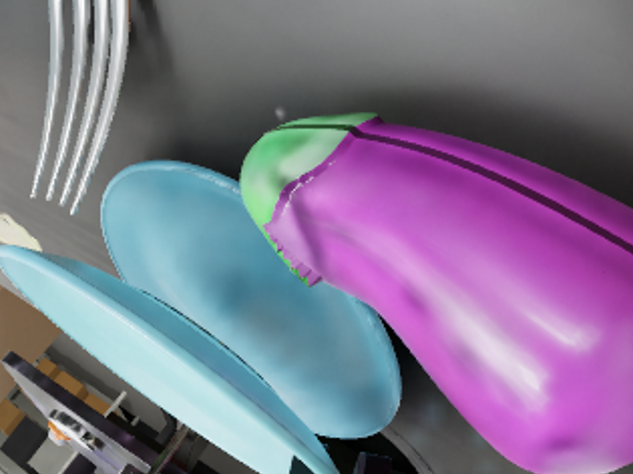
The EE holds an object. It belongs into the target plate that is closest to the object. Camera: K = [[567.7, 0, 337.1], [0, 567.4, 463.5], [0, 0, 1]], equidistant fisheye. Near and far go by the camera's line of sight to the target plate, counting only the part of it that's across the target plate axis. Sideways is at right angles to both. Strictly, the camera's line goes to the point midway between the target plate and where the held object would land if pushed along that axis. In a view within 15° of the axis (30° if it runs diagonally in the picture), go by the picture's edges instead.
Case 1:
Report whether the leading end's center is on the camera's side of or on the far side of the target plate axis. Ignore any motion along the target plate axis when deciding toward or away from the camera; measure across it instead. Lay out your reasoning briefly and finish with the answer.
Leading end at (195, 352), target plate at (232, 316)
Gap along the axis ≈ 20.1 mm
Pushed straight in, it lands at (247, 293)
Its miss has a component of 26.8 px towards the camera
Scale that way ≈ 1.72 px/mm
Offset = 26.8 / 1.72 = 15.6 mm
So: Camera's side
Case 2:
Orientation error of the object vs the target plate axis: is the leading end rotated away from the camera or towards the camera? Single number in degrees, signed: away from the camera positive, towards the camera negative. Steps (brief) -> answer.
If it were straight, the object would be seen about 70° from end-on
It's seen about 80° from end-on
Its tail end leans 80 - 70 = 10° away from the camera, so its leading end points towards the camera
So: -10
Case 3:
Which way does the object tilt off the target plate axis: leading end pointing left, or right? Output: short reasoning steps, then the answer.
Leading end at (195, 352)
10 mm back along its center line: (169, 387)
If it were straight, that would be at (168, 384)
The difference has a component of 3.0 px right
At about 4.38 px/mm, that's 3.0 / 4.38 = 0.7 mm
Its tail end leans asin(0.7 / 10) = 4° that way, so its leading end points left
So: Left
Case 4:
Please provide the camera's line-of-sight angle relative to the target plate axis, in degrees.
65
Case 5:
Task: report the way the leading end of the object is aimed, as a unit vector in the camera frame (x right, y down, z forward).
[0.54, -0.82, 0.16]
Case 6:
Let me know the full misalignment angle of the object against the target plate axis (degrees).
10
